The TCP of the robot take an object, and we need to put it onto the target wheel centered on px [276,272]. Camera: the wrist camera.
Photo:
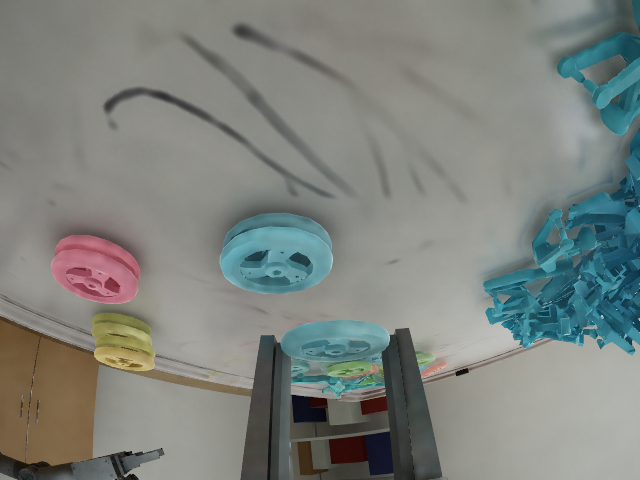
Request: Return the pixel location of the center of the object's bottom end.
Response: (334, 335)

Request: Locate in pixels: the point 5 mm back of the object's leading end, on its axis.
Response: (335, 352)

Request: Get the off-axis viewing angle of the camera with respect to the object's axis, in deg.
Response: 72

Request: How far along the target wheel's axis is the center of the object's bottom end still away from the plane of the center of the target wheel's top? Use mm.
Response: 14.4 mm

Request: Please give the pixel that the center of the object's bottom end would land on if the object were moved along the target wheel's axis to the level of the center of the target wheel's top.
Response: (329, 290)

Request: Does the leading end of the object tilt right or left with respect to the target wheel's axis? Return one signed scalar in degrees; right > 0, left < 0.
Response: 4

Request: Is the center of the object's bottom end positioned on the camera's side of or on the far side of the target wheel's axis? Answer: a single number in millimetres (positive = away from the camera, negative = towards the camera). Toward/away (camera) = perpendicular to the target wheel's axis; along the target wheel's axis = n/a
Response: 13.5

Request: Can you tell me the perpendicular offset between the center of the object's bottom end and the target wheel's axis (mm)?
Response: 19.9
